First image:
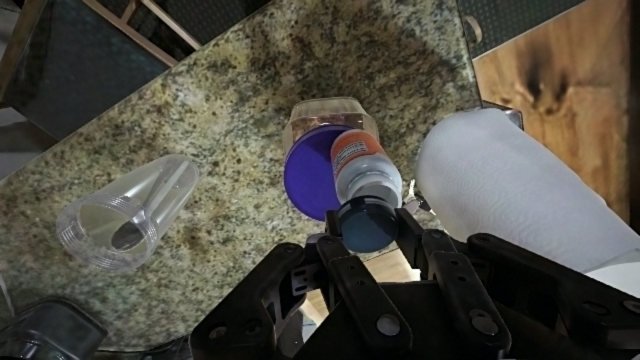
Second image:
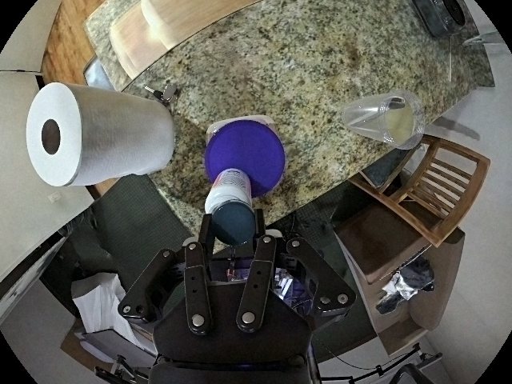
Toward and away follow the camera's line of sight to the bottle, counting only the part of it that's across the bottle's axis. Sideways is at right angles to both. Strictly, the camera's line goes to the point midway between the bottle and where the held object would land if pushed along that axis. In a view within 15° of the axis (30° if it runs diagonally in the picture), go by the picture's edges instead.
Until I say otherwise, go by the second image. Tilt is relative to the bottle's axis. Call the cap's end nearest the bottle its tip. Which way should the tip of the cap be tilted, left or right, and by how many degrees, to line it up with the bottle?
Left, 3 degrees

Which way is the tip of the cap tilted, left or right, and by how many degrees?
Right, 3 degrees

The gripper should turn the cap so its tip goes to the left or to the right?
So the tip goes to the left.

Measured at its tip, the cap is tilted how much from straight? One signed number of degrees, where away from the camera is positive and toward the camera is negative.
+8°

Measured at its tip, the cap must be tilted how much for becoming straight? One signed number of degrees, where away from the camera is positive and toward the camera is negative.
-8°

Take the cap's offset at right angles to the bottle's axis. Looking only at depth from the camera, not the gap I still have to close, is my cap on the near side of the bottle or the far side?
It's on the near side.

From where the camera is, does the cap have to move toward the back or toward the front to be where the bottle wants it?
back

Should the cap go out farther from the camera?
Yes

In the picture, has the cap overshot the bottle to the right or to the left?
It has overshot to the right.

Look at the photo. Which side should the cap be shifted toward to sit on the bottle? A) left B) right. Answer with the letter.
A

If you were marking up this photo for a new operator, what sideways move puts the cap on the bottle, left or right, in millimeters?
Left, 8 mm
